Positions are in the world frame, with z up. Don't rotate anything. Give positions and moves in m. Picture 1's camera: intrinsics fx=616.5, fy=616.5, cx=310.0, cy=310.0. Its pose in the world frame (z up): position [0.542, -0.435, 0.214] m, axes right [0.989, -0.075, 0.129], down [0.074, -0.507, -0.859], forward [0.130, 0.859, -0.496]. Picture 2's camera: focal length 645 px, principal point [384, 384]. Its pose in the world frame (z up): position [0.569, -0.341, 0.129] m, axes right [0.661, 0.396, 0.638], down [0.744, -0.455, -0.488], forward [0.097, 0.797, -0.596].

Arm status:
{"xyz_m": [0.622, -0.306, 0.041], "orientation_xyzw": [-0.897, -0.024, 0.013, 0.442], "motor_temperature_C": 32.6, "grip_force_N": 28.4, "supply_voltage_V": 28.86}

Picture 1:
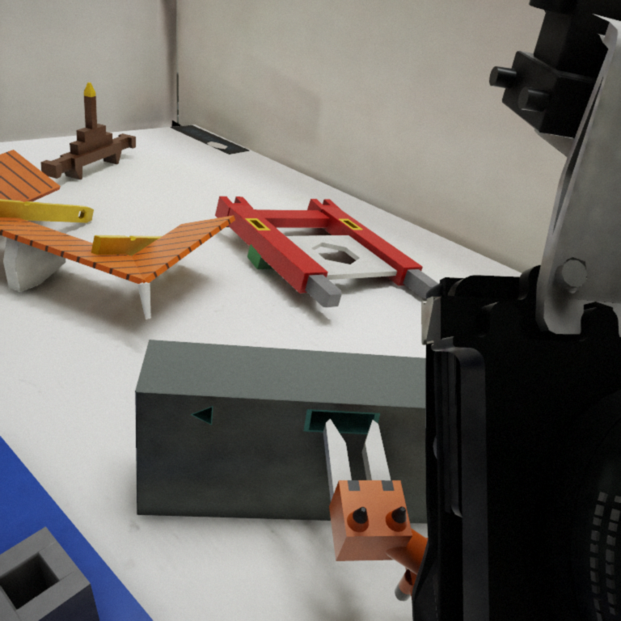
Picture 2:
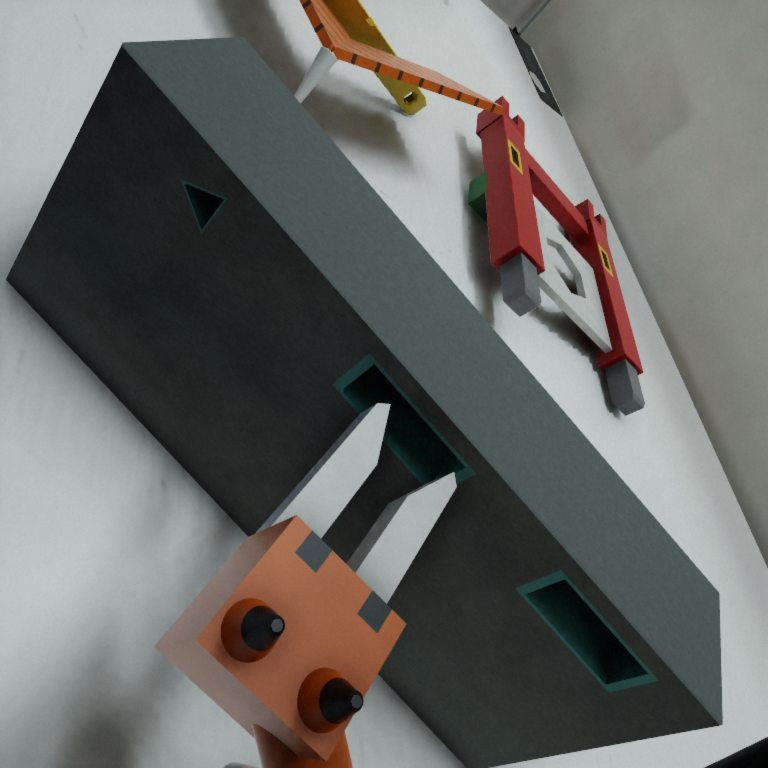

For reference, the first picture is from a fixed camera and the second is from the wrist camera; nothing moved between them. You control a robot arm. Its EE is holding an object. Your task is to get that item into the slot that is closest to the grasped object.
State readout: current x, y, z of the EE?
[0.622, -0.306, 0.041]
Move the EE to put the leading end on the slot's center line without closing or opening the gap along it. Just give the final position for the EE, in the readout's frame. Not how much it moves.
[0.619, -0.306, 0.040]
